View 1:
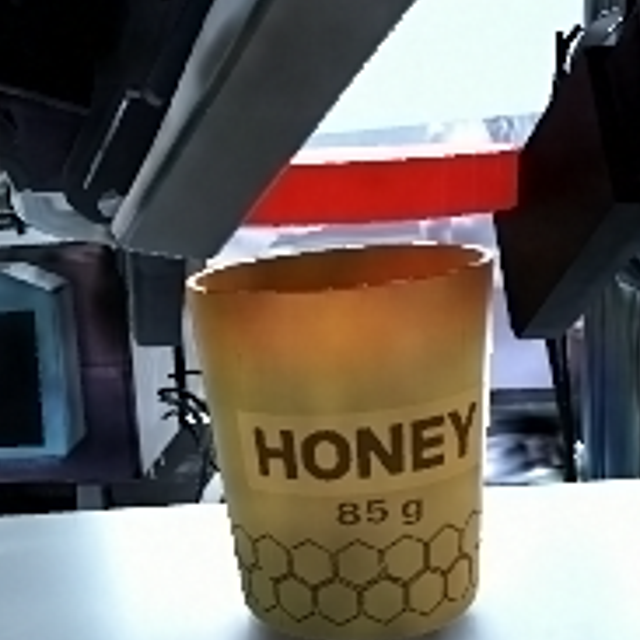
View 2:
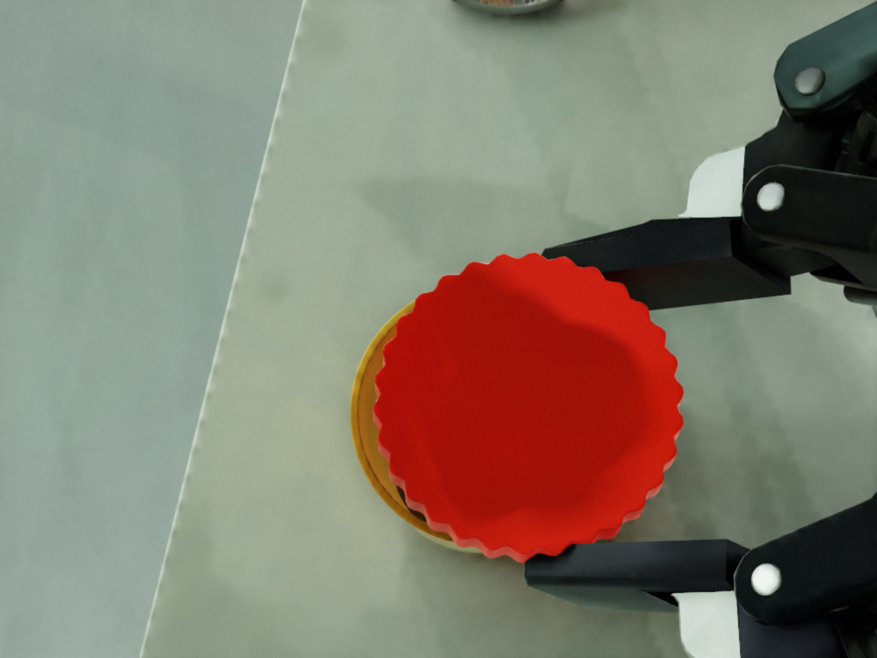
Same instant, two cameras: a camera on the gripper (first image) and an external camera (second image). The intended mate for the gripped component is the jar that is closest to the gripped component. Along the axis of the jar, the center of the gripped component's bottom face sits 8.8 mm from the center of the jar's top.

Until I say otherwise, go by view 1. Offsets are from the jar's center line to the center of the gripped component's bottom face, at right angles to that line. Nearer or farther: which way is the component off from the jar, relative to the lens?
Nearer

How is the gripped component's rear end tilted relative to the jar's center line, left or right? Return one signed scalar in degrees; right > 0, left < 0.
3

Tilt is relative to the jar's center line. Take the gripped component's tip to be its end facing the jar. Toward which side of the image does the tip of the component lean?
Left

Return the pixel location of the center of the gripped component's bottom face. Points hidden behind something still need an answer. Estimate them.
(332, 209)

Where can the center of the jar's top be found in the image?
(335, 265)

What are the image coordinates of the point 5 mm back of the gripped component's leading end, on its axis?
(332, 173)

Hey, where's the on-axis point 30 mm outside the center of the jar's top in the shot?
(322, 55)

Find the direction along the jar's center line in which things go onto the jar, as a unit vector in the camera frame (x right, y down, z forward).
[0.11, 0.96, 0.25]

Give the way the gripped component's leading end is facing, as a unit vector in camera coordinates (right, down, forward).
[0.05, 0.97, 0.25]

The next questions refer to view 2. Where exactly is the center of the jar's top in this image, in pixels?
(483, 411)

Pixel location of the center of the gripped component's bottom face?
(526, 411)

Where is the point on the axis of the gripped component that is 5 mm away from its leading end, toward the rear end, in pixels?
(528, 403)

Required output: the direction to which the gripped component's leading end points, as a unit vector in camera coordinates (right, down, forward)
[0.00, 0.28, 0.96]

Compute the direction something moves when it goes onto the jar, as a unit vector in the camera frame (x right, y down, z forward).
[0.00, 0.22, 0.98]

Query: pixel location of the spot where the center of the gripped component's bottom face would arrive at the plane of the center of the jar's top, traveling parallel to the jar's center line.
(524, 420)

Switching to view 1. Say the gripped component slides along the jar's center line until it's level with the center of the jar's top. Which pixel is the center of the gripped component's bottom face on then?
(336, 271)

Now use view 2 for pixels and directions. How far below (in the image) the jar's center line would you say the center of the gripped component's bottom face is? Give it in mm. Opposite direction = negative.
2
